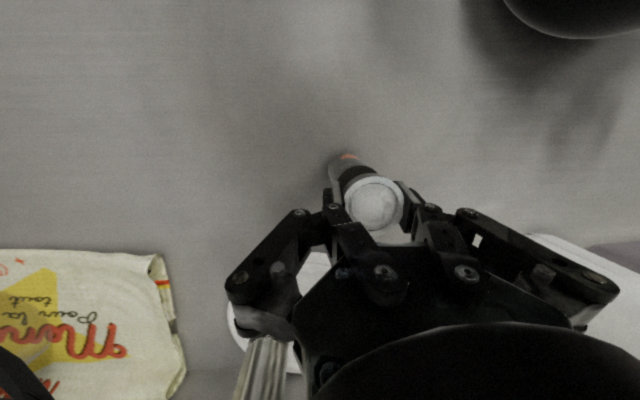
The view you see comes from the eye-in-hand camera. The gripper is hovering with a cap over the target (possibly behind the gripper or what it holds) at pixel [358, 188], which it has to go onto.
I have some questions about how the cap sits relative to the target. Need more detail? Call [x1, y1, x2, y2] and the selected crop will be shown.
[310, 160, 410, 260]
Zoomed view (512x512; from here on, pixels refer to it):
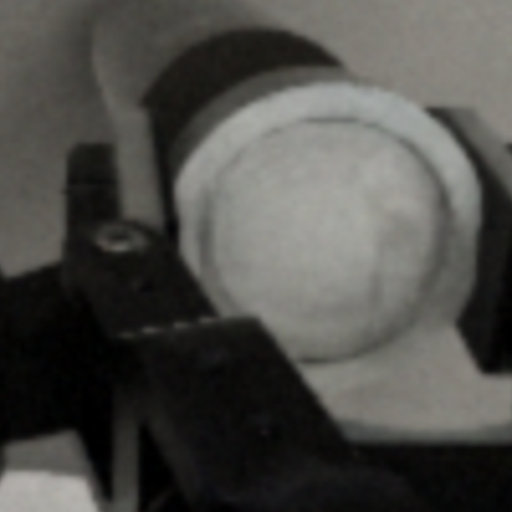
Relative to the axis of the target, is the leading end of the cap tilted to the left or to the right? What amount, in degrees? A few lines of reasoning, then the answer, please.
Leading end at [302, 215]
10 mm back along its center line: [318, 237]
If it were straight, that would be at [322, 241]
The difference has a component of 4.4 px to the left
At about 7.85 px/mm, that's 4.4 / 7.85 = 0.6 mm
Its back end leans asin(0.6 / 10) = 3° that way, so its leading end points to the right
Answer: 3° right
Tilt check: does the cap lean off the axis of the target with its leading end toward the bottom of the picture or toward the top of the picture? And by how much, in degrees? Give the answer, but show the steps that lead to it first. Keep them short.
Leading end at [302, 215]
10 mm back along its center line: [318, 237]
If it were straight, that would be at [322, 241]
The difference has a component of 3.8 px toward the top of the picture
At about 7.44 px/mm, that's 3.8 / 7.44 = 0.5 mm
Its back end leans asin(0.5 / 10) = 3° that way, so its leading end points toward the bottom of the picture
Answer: 3° down
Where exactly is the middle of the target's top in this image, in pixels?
[249, 147]
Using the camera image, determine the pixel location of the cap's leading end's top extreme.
[312, 66]
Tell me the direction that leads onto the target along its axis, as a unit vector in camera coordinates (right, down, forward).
[-0.04, -0.32, 0.95]
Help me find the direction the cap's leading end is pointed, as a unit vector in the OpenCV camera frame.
[0.02, -0.27, 0.96]
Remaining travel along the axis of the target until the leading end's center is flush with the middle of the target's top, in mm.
38.1 mm
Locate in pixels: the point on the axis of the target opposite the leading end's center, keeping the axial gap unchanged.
[306, 225]
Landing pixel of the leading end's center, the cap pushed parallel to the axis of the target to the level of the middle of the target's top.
[246, 139]
